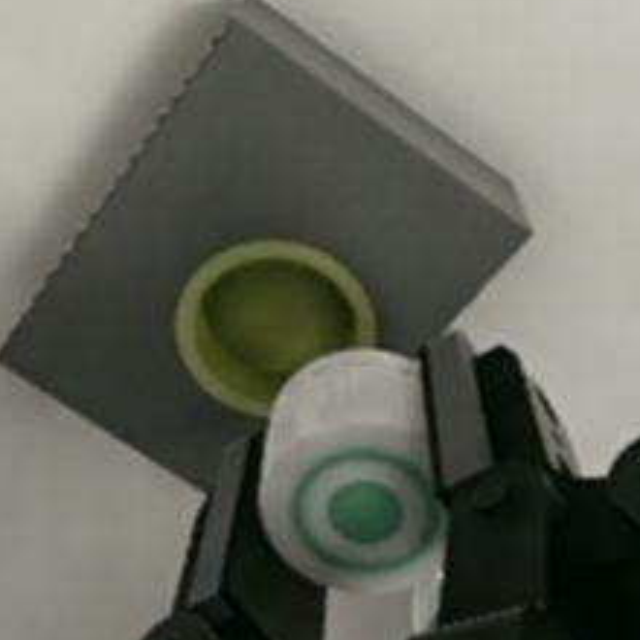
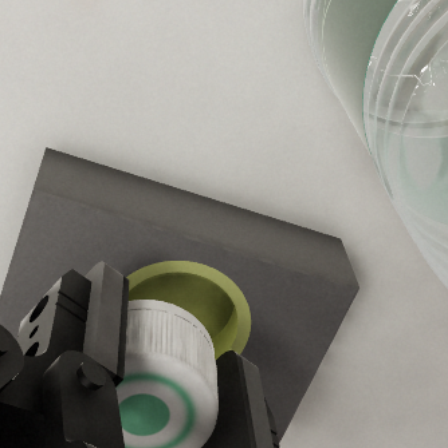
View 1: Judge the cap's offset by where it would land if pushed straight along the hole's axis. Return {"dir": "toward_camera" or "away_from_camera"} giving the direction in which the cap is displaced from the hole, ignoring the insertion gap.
{"dir": "toward_camera"}
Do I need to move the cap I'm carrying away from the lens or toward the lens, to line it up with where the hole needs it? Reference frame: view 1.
I need to move it away from the lens.
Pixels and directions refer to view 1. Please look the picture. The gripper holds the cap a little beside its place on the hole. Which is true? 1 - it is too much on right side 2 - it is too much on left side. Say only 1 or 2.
1
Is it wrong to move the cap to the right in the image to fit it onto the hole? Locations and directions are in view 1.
Yes
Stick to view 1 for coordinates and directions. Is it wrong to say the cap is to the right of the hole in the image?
No
